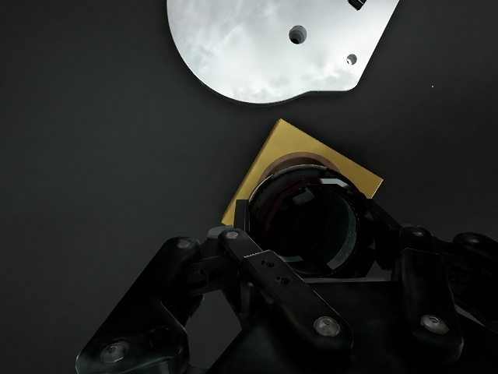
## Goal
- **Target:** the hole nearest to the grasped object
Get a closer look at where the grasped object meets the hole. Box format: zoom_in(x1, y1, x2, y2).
zoom_in(130, 110, 390, 370)
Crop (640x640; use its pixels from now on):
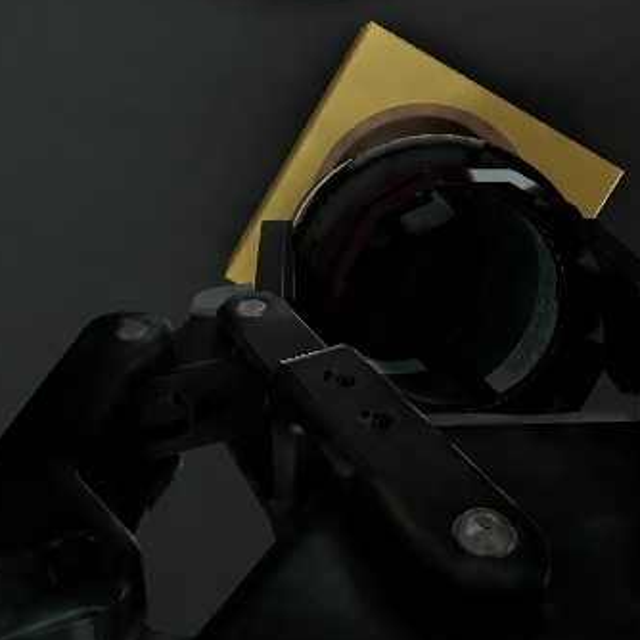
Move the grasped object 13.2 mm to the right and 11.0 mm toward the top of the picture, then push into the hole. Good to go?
Not yet. Tilt the grasped object's tail end 8 deg toward the bottom of the picture, pivoting on its leading end. Then make that move, and slide it straight in.
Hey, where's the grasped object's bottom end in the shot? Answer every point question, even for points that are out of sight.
[382, 254]
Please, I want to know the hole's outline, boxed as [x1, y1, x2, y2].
[319, 115, 523, 317]
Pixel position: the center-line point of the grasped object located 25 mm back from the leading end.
[394, 262]
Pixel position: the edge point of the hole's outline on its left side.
[319, 218]
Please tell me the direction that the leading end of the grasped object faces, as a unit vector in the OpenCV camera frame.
[-0.01, 0.01, 1.00]
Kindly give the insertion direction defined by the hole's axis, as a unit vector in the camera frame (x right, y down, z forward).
[-0.02, -0.14, 0.99]
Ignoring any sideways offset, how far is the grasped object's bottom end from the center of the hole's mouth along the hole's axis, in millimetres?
Unclear when looking along the axis: about 0 to 26 mm. A look from the side would help.
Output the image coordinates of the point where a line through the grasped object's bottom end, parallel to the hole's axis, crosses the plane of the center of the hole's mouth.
[380, 251]
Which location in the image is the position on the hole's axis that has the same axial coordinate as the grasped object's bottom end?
[424, 221]
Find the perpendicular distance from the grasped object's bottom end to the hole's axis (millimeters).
17.2 mm
